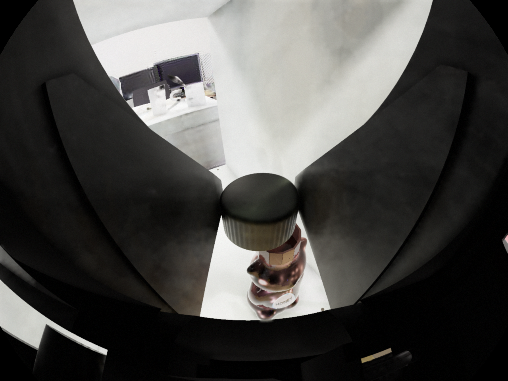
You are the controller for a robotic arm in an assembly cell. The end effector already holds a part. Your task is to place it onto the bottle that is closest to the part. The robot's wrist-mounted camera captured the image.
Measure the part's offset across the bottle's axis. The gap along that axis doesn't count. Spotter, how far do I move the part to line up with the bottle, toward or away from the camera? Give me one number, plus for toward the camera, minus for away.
-15.7 mm

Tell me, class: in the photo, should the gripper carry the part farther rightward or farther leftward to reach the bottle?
It should carry it farther rightward.

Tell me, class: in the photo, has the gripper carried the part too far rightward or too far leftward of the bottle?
It has carried it too far leftward.

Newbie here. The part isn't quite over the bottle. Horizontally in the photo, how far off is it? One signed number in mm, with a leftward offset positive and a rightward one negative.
+10.9 mm
